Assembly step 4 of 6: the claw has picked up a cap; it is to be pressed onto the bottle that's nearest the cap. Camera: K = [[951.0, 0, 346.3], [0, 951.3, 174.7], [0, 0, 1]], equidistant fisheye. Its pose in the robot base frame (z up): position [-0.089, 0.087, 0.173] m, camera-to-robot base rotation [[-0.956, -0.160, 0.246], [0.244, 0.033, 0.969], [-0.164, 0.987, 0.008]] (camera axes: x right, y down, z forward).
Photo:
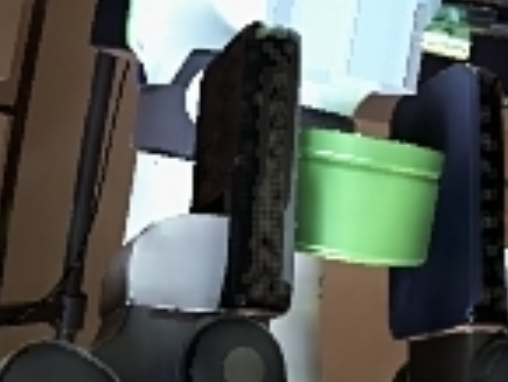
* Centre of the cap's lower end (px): (347,137)
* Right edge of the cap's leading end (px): (443,153)
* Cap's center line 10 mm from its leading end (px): (335,208)
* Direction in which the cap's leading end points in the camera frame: [0.16, -0.99, 0.00]
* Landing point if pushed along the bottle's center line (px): (356,85)
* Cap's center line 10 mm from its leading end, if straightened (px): (335,208)
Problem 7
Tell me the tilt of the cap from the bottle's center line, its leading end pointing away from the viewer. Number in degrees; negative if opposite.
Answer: +1
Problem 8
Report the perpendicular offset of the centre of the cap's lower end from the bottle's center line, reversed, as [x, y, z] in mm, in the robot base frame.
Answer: [2.1, -3.5, 0.0]
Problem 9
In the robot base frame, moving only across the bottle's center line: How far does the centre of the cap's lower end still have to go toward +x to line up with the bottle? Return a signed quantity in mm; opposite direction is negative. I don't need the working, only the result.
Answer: +2.1
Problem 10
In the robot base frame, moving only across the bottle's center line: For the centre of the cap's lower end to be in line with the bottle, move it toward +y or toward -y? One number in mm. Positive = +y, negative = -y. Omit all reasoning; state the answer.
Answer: -3.5
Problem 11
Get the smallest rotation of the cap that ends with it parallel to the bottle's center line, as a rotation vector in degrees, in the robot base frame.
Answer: [-1, 0, 0]
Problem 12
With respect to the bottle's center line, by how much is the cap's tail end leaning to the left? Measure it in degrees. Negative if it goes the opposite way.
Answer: 0
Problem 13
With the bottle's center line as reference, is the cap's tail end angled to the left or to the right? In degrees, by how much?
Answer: 0 degrees
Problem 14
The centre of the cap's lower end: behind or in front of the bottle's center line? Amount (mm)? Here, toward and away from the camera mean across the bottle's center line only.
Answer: Unclear from this view: somewhere between 10.0 mm in front and 13.0 mm behind. I'd look again from closer, or from another side.
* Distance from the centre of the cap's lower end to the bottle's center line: 4.1 mm
